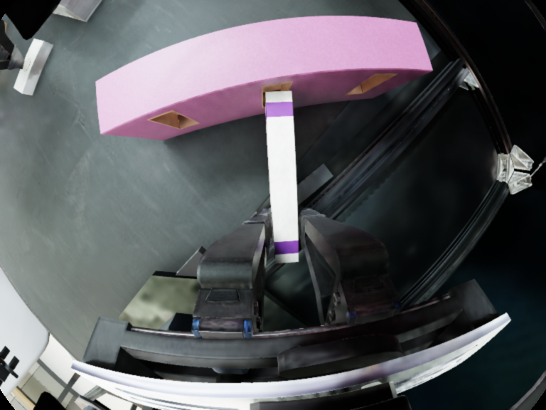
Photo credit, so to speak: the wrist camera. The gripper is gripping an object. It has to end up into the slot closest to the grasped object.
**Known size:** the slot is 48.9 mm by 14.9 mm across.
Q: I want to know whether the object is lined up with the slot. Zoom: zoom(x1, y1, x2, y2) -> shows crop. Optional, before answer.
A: zoom(130, 40, 370, 280)
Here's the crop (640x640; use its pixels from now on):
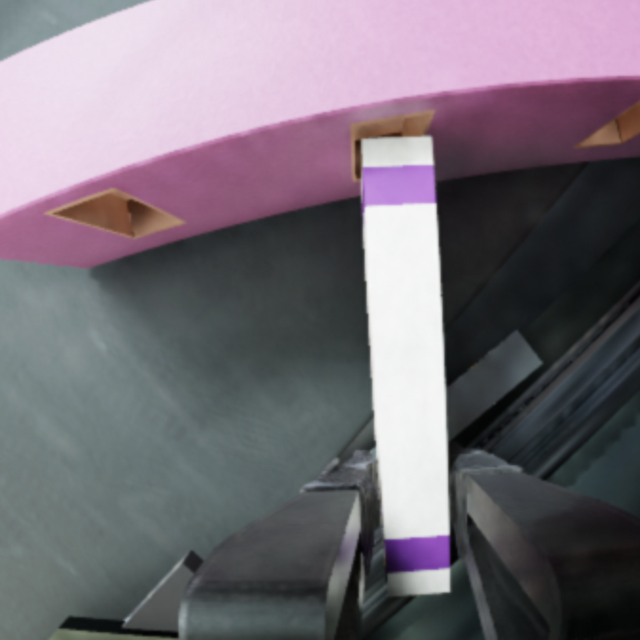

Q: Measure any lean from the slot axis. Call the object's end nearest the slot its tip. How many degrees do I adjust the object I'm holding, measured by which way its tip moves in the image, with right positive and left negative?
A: -8.7°

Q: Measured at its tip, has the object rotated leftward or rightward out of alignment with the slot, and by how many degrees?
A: Rightward, 8.7°

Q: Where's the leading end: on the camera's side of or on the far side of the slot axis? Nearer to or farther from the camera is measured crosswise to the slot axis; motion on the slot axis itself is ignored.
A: far side

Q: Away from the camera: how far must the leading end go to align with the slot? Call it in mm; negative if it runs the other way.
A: -2.8

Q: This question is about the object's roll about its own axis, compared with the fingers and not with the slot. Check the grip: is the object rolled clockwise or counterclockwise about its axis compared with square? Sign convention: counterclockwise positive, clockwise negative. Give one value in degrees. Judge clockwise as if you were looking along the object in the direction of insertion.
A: -0.1
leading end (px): x=390, y=163
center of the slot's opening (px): x=386, y=151
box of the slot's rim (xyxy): [354, 113, 430, 179]
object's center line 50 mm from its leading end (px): x=402, y=372
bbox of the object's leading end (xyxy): [360, 135, 432, 183]
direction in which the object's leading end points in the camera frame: [-0.06, -0.97, -0.23]
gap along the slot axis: 2.3 mm
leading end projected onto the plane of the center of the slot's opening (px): x=388, y=154
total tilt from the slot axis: 8.7°
